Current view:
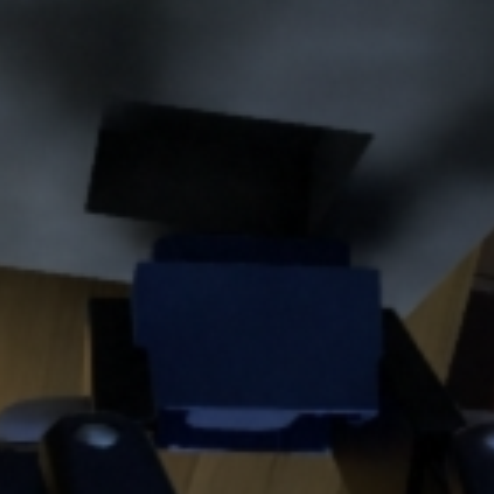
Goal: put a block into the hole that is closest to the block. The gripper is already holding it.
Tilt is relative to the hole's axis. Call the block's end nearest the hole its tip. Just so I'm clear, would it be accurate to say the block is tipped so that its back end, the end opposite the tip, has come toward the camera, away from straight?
No
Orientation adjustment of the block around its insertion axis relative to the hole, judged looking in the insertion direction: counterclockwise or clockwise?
clockwise
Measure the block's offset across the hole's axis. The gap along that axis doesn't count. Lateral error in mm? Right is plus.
4.2 mm
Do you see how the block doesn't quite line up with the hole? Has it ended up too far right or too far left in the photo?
It's ended up too far right.
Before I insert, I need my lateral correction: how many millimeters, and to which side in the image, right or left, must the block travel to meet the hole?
4.2 mm, left
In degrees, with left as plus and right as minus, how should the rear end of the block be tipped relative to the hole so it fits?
+4°
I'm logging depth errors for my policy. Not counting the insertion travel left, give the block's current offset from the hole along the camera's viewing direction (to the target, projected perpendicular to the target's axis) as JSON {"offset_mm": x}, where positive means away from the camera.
{"offset_mm": 14.7}
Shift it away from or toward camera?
Toward
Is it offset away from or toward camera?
Away
